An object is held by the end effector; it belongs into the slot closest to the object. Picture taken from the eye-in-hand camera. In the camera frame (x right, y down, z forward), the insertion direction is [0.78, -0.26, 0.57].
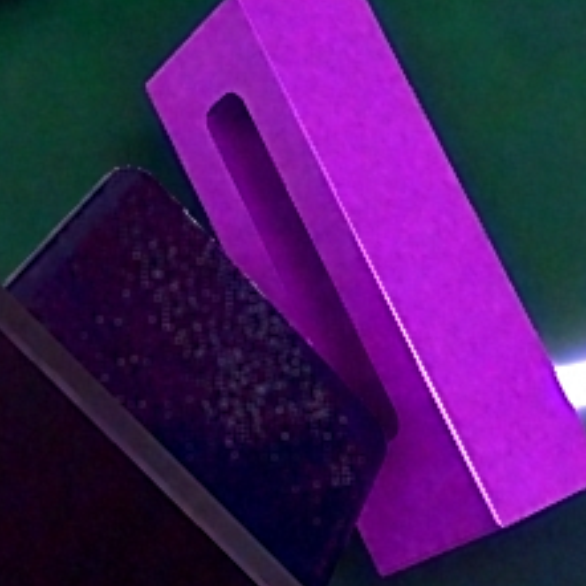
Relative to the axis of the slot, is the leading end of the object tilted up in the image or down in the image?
Up
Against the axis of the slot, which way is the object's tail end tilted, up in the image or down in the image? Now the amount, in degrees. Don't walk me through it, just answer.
Down, 23°
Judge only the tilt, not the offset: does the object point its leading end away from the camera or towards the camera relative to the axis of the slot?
Away
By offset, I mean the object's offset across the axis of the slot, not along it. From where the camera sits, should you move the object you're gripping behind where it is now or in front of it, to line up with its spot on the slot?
Behind
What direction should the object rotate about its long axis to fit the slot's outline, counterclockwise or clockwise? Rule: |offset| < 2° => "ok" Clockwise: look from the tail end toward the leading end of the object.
ok
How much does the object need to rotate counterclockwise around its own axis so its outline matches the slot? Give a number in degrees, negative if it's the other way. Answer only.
-1
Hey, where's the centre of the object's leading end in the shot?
[255, 306]
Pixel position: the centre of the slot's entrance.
[300, 268]
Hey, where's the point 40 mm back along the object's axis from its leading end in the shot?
[175, 427]
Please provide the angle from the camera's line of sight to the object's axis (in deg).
35°
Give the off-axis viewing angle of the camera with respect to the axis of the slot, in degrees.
42°
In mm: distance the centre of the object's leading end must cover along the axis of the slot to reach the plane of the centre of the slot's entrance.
18.1 mm
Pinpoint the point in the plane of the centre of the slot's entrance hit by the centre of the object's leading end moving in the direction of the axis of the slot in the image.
[319, 290]
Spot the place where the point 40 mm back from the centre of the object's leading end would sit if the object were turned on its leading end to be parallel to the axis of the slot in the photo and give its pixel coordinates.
[92, 350]
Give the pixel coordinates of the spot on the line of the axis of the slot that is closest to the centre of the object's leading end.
[235, 284]
